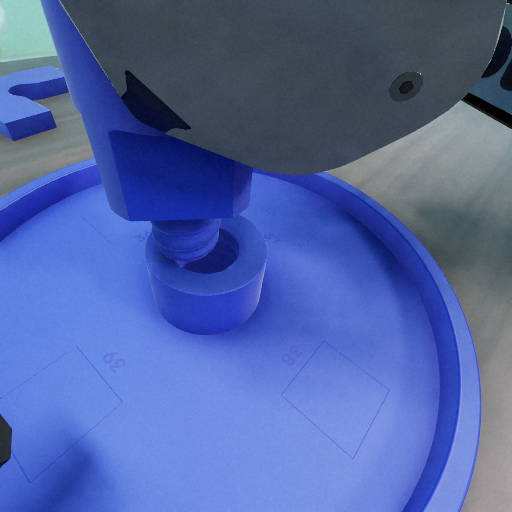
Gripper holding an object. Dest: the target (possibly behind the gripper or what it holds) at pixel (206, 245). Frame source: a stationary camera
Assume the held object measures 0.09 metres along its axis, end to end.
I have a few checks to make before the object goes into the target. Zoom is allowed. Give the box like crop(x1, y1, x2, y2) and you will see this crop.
crop(100, 120, 310, 330)
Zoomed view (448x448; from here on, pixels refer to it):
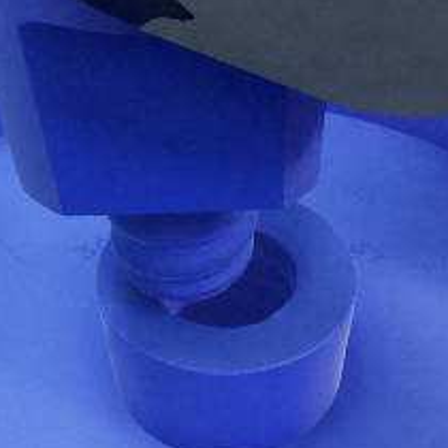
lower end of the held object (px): (185, 268)
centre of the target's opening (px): (228, 268)
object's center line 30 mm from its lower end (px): (170, 103)
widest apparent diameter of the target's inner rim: 156 px
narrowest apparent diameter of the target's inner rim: 109 px
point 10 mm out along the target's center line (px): (227, 223)
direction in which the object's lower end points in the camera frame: [-0.09, 0.69, 0.72]
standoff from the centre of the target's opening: 1.7 mm
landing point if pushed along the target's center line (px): (186, 275)
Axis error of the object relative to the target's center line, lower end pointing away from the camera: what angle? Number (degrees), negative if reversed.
-0.8
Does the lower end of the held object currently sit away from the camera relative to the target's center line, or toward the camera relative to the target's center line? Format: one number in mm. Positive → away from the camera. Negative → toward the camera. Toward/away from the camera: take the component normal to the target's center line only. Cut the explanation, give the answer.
-1.2
